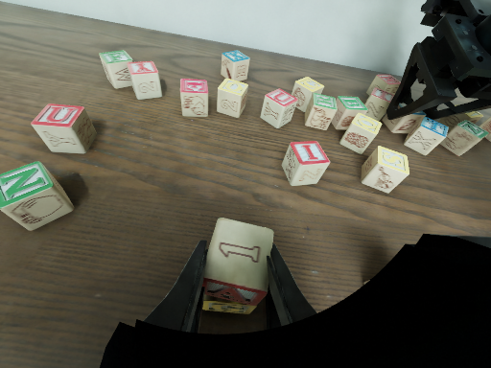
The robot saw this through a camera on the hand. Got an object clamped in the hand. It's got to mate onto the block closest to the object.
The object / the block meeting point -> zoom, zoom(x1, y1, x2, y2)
zoom(170, 220, 280, 330)
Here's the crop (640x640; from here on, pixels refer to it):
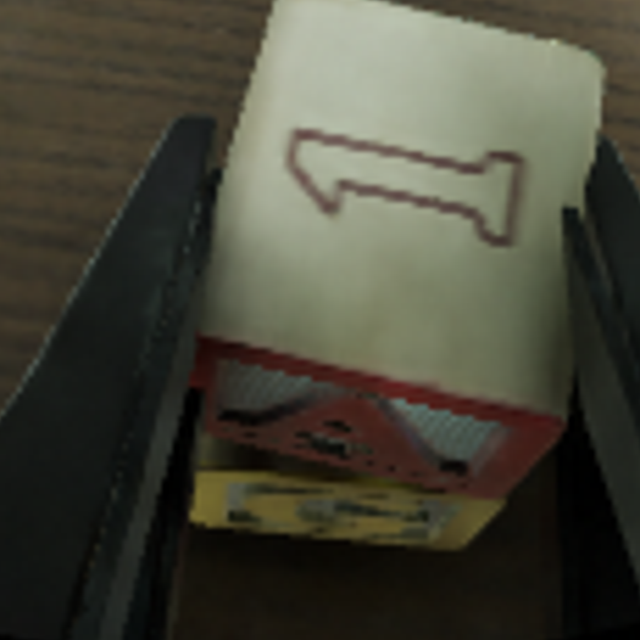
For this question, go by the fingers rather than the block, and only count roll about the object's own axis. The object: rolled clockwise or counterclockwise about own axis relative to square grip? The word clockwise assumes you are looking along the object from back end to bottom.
clockwise
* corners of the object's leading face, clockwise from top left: [270, 121], [536, 184], [494, 504], [182, 430]
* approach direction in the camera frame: [-0.14, 0.62, 0.77]
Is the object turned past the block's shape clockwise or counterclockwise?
clockwise
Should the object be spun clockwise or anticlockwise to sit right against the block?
anticlockwise
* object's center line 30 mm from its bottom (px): [413, 178]
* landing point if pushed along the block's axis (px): [371, 304]
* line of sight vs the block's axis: 17°
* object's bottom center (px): [373, 297]
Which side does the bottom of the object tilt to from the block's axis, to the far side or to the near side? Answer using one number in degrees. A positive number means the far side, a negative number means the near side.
-1
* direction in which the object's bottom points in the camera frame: [-0.15, 0.62, 0.77]
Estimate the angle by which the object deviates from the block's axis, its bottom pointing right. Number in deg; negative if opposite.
0
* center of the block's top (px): [367, 310]
